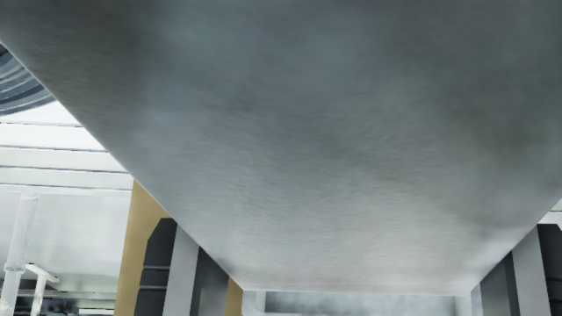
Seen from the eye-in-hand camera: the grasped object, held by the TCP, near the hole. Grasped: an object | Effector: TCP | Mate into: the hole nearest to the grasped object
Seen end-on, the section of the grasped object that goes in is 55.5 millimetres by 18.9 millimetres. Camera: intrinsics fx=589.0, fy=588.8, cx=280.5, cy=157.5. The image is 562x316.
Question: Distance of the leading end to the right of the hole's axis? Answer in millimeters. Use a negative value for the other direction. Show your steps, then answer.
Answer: Leading end at (352, 255), hole at (361, 276)
Gap along the axis ≈ 15.5 mm
Pushed straight in, it lands at (350, 269)
Its miss has a component of 10.7 px left
Scale that way ≈ 3.69 px/mm
Offset = 10.7 / 3.69 = 2.9 mm
So: -2.9
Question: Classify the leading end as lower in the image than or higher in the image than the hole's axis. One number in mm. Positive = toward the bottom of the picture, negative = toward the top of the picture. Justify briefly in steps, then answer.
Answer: Leading end at (352, 255), hole at (361, 276)
Gap along the axis ≈ 15.5 mm
Pushed straight in, it lands at (350, 269)
Its miss has a component of 7.5 px toward the top of the picture
Scale that way ≈ 3.66 px/mm
Offset = 7.5 / 3.66 = 2.0 mm
So: -2.0
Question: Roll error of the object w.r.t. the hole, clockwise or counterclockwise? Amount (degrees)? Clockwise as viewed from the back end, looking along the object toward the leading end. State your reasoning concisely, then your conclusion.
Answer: Across its leading end, its midline runs from (245, 253) to (466, 257)
Matched to the hole, that would run from (244, 254) to (466, 256)
So it's rolled about 1° clockwise
So: Clockwise, 1°
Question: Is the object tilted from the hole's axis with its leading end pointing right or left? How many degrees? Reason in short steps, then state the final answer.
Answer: Leading end at (352, 255)
50 mm back along its center line: (340, 187)
If it were straight, that would be at (359, 186)
The difference has a component of 19.0 px left
At about 5.85 px/mm, that's 19.0 / 5.85 = 3.2 mm
Its back end leans asin(3.2 / 50) = 4° that way, so its leading end points right
So: Right, 4°
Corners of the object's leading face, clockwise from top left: (247, 218), (463, 220), (468, 297), (242, 291)
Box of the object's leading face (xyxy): [242, 218, 468, 297]
